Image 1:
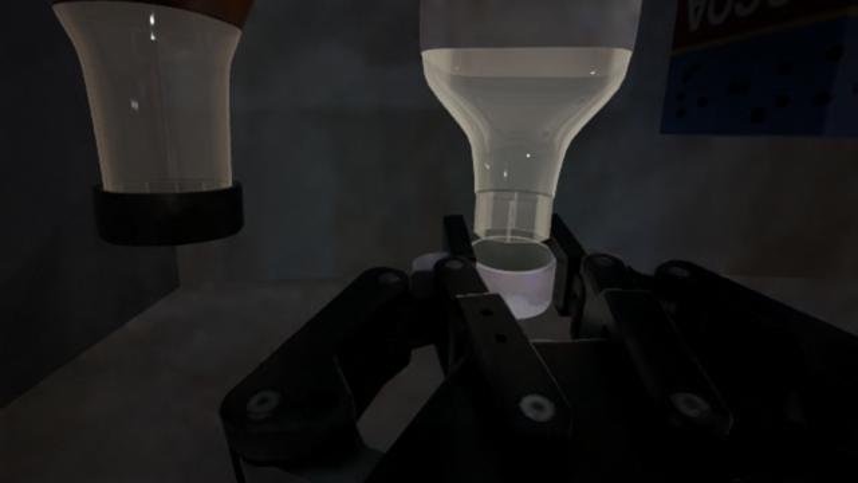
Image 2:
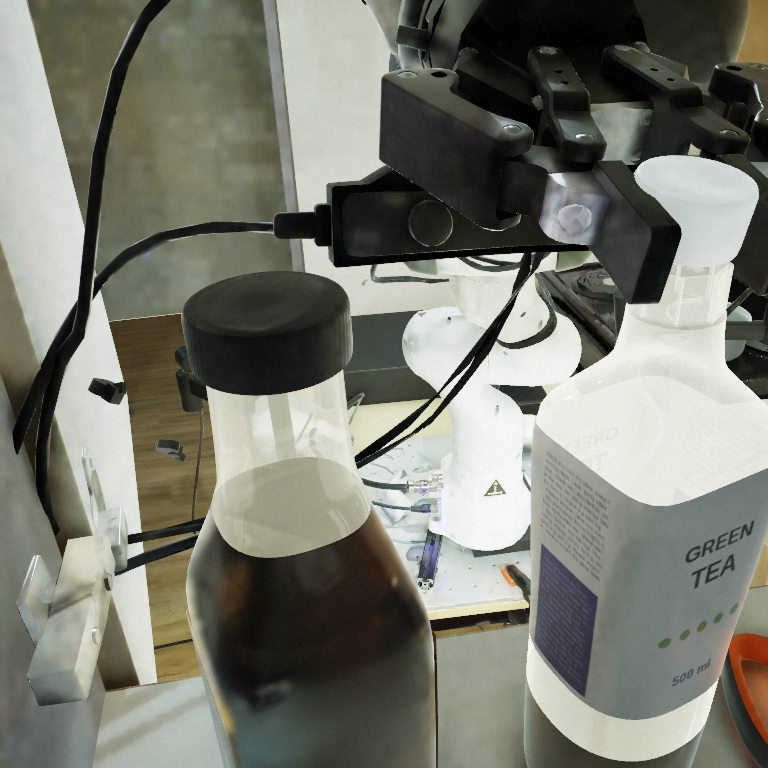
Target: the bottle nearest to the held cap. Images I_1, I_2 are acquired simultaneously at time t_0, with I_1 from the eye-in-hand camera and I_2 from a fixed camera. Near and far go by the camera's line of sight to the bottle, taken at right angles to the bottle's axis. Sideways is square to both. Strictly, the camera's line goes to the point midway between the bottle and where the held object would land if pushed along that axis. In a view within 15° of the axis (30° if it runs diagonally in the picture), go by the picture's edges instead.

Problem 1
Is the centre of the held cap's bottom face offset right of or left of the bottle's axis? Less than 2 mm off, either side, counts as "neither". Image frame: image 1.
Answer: neither

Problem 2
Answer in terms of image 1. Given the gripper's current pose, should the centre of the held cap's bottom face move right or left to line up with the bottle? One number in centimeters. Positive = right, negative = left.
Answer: 0.0

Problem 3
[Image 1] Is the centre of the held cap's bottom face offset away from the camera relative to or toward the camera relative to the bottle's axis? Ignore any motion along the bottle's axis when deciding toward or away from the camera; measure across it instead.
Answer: toward

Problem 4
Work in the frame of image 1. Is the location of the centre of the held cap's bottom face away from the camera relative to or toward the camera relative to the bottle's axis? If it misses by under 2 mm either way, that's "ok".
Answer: toward

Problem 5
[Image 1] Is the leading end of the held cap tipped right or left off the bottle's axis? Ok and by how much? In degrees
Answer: 0°

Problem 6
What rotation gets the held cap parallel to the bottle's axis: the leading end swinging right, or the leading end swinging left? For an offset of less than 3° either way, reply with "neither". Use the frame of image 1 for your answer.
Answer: neither

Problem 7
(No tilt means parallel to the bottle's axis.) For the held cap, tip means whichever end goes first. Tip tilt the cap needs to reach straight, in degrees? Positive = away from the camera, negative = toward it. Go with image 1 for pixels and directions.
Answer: +11°
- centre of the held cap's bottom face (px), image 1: (510, 253)
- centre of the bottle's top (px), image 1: (510, 234)
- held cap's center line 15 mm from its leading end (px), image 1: (507, 292)
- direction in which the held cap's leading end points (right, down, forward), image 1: [0.00, -0.92, -0.40]
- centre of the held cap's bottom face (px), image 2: (678, 237)
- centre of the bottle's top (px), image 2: (682, 261)
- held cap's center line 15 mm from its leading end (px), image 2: (694, 184)
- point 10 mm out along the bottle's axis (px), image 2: (688, 224)
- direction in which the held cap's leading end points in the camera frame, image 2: [-0.03, 0.78, 0.63]
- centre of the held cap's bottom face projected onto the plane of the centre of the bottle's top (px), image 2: (676, 258)
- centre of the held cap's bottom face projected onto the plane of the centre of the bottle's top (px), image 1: (511, 236)

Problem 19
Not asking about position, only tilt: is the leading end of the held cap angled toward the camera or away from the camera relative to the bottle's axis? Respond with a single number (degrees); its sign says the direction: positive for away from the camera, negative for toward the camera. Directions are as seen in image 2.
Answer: 7

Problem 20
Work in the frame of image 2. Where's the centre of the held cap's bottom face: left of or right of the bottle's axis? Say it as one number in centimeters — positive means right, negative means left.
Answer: -0.2

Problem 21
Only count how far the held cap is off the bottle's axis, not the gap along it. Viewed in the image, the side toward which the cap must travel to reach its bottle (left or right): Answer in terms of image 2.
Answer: Right
